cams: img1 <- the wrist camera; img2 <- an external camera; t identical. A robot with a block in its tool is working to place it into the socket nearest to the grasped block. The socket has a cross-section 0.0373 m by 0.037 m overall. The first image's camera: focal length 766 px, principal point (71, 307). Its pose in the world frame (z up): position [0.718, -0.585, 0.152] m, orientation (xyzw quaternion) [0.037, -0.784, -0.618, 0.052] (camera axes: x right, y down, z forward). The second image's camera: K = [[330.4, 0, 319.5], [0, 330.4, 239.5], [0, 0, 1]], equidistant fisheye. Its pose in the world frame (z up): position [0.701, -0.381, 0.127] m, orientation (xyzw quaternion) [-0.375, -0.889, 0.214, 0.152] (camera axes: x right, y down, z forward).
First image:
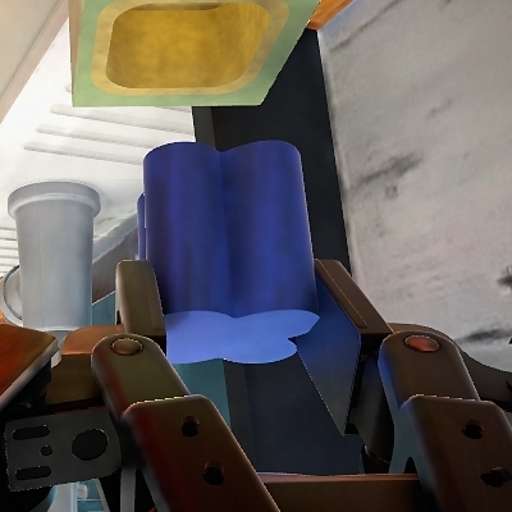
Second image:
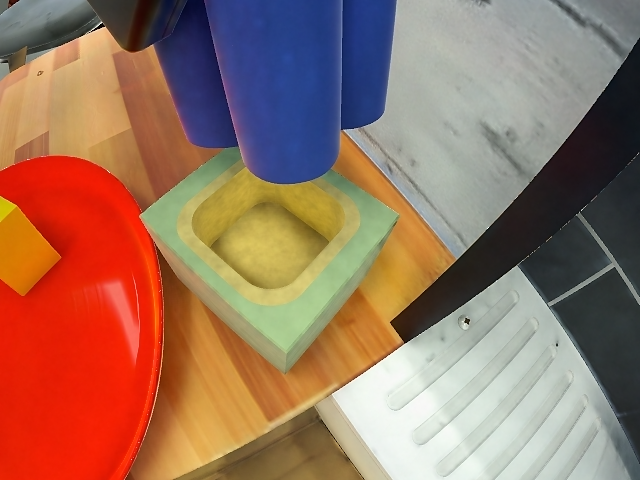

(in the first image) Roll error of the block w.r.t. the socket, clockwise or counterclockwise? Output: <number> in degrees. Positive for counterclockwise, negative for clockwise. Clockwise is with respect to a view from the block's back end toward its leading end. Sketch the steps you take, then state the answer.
Across its leading end, its midline runs from (139, 183) to (288, 182)
Matched to the socket, that would run from (140, 181) to (287, 184)
So it's rolled about 3° counterclockwise
Answer: 3

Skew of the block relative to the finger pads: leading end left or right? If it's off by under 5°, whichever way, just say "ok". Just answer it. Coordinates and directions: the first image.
ok

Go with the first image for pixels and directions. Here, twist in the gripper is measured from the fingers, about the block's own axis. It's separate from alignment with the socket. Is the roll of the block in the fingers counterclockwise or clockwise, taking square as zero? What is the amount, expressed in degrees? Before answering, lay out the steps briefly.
Across its leading end, its midline runs from (139, 183) to (288, 182)
Square in the fingers, that would run from (139, 183) to (288, 181)
So it's rolled about 1° clockwise
Answer: clockwise, 1°

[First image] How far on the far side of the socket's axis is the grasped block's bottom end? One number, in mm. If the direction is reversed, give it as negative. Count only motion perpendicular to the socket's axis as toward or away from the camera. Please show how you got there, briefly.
The first image: leading end at (214, 182), socket at (183, 49)
The second image: leading end at (284, 113), socket at (268, 216)
Let g be the gap along the axis, d the offset away from the first image's camera, and s the offset to the right in the first image
s ≈ 4.6 mm
In the first image it looks 30.8 mm out along the axis: 0.85 g + 0.52 d - 0.01 s = 30.8
In the second image it looks 4.0 mm across the axis (right is positive): 0.86 d + 0.51 s = 4.0
Solving: g = 35.1 mm, d = 1.9 mm
Answer: 1.9

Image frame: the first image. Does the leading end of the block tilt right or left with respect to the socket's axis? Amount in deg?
0°

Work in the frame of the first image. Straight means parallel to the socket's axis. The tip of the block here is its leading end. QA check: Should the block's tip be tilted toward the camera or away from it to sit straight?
The tip should be tilted 8° toward the camera.

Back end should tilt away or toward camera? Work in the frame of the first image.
away
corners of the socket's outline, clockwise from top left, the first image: (116, 2), (280, 2), (238, 87), (102, 88)
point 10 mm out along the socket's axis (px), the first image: (186, 86)
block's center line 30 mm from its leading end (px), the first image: (223, 299)
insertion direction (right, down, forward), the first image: [-0.04, -0.97, 0.23]
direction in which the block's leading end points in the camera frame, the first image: [0.00, -0.93, 0.37]
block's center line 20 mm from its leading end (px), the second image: (274, 25)
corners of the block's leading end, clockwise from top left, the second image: (171, 134), (275, 63), (397, 101), (301, 201)
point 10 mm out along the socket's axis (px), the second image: (267, 195)
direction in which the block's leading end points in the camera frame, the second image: [0.03, 0.54, 0.84]
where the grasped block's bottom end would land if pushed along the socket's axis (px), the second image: (281, 207)
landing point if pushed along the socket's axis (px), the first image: (202, 50)
